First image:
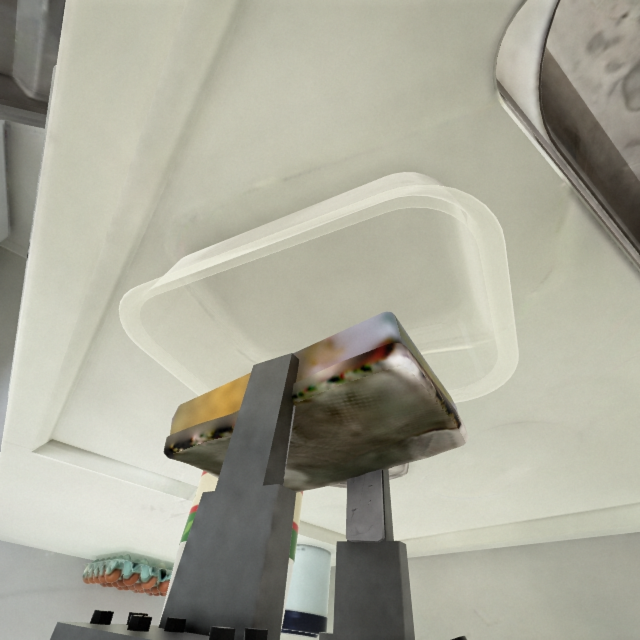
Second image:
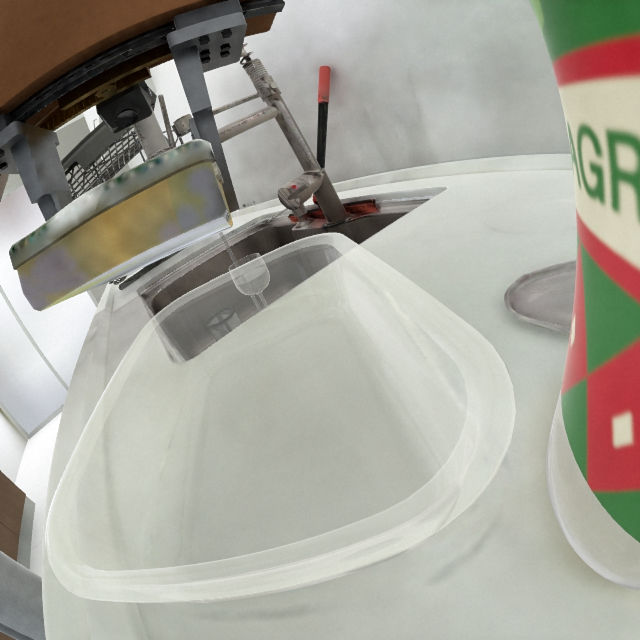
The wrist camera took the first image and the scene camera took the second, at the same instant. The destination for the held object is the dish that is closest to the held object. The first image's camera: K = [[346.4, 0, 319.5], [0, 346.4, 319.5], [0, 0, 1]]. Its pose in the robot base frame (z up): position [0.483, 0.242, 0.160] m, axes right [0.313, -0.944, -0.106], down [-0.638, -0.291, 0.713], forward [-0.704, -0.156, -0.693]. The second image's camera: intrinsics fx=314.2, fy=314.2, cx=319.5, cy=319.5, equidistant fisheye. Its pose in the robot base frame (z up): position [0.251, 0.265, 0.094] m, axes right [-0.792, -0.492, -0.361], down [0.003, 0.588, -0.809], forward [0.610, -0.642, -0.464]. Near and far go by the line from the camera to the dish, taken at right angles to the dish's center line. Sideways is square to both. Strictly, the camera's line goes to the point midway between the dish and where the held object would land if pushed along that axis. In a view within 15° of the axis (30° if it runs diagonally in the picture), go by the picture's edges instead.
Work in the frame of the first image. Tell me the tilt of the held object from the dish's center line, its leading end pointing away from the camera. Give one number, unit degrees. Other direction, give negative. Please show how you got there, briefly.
If it were straight, the held object would be seen about 59° from end-on
It's seen about 59° from end-on
Its rear end leans 59 - 59 = 0°
Answer: 0
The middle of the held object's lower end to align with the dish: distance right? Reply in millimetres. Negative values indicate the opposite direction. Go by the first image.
-4.5
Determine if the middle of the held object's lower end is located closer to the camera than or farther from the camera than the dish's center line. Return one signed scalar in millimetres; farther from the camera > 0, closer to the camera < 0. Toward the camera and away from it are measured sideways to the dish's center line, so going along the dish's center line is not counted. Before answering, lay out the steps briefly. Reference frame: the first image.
The first image: leading end at (317,399), dish at (314,352)
The second image: leading end at (158,255), dish at (223,332)
Let g be the gap along the axis, d the offset away from the first image's camera, and s the offset to the right in the first image
s ≈ 4.5 mm
In the first image it looks 18.4 mm out along the axis: 0.78 g + 0.62 d - 0.01 s = 18.4
In the second image it looks 38.9 mm out along the axis: 0.93 g - 0.27 d + 0.24 s = 38.9
Solving: g = 36.1 mm, d = -15.7 mm
Answer: -15.7
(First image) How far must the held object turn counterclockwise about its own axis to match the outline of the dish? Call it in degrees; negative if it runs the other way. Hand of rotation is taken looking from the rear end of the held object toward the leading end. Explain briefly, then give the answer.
Across its leading end, its midline runs from (230,432) to (427,358)
Matched to the dish, that would run from (223,428) to (430,365)
So it's rolled about 6° counterclockwise
Answer: -6
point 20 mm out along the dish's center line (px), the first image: (309,386)
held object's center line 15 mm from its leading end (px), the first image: (320,435)
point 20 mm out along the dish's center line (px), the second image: (197,287)
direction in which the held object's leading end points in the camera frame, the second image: [0.32, 0.89, 0.33]
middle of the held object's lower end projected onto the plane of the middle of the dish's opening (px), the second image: (202,330)
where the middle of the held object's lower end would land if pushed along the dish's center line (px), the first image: (326,333)
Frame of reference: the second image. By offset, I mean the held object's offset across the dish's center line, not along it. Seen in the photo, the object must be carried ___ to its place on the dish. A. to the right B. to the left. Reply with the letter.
A
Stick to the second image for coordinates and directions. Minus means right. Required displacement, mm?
-6.6 mm
